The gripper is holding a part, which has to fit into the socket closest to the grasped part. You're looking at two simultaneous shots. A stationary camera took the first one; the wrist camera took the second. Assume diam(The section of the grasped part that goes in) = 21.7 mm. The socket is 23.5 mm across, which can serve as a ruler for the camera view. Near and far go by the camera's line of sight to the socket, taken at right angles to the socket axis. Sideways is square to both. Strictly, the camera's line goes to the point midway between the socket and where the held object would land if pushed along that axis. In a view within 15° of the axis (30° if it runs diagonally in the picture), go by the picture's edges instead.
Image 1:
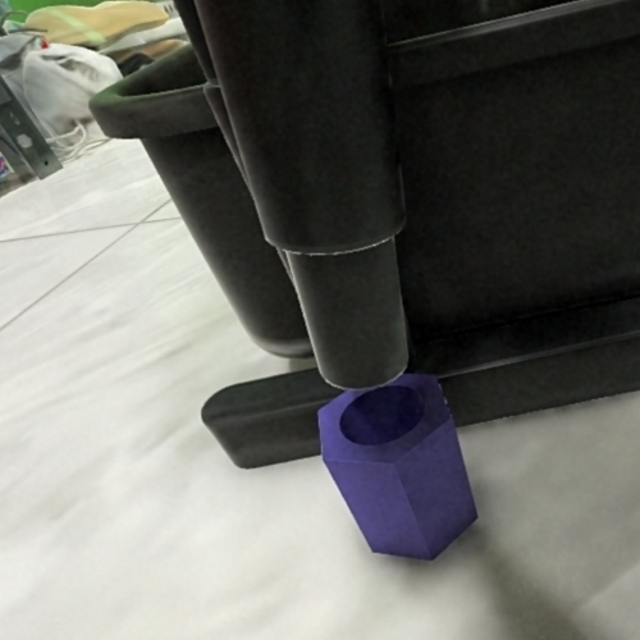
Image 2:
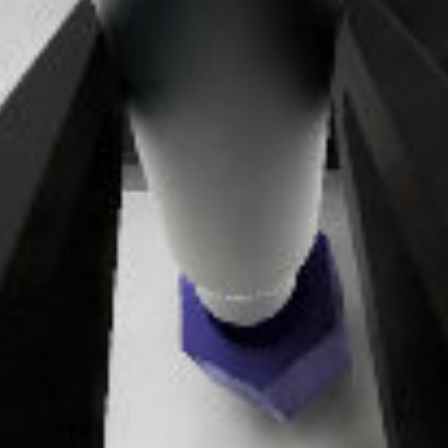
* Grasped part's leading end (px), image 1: (365, 365)
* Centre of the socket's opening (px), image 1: (382, 413)
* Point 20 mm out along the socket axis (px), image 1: (358, 352)
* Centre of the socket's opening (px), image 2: (254, 289)
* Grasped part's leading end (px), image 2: (244, 269)
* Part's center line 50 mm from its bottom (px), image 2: (237, 182)
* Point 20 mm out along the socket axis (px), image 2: (239, 263)
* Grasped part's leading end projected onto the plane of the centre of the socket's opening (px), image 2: (256, 289)
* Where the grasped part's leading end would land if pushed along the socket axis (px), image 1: (383, 413)
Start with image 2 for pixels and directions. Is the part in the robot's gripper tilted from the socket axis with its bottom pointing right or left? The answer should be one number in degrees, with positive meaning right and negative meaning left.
-7
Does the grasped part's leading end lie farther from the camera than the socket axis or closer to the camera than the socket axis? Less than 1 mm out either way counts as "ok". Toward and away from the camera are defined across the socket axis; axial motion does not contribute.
ok
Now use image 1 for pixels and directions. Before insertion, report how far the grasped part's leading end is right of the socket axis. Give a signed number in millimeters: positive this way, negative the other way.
0.3
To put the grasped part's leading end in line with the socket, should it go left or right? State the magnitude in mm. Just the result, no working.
Left, 0.3 mm
